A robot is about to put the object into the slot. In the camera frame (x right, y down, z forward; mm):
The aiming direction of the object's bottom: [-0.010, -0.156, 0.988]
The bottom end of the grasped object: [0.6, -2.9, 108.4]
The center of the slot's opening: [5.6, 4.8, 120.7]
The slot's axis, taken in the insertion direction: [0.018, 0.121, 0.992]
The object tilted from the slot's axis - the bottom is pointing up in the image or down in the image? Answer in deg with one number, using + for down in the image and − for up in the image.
-16

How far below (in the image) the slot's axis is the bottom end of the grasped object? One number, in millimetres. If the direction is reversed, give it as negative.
-6.1

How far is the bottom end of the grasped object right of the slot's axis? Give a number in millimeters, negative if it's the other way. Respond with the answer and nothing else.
-4.7

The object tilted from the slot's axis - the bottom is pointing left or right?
left
